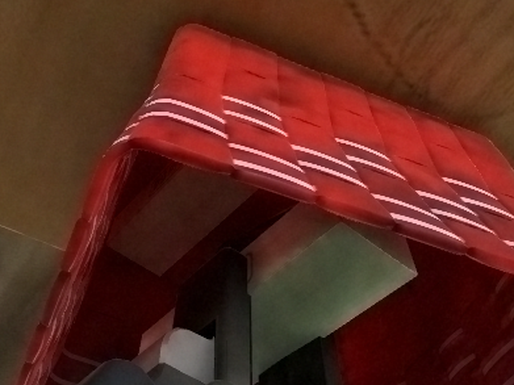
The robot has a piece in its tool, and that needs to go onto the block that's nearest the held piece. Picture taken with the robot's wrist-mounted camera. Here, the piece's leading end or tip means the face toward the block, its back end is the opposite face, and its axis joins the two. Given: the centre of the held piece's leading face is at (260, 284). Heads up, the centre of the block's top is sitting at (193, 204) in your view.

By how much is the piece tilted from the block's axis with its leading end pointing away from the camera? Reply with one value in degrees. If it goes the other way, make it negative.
-1
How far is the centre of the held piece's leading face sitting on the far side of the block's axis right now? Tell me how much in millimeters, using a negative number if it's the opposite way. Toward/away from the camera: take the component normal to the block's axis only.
-14.6
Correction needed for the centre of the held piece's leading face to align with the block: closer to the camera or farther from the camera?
Farther
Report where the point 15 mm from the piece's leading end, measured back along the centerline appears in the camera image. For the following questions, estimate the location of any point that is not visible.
(262, 333)
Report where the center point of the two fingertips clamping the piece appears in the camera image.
(255, 296)
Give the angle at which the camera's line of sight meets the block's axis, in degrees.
40 degrees
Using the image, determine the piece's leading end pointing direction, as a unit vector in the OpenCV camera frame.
[0.03, -0.55, 0.84]
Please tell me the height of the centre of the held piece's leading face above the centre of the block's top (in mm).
47.9 mm
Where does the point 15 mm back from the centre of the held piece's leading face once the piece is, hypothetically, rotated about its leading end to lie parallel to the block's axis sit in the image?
(261, 332)
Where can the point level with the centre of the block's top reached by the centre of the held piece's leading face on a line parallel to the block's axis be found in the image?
(259, 175)
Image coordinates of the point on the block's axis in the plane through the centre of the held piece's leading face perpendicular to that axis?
(177, 316)
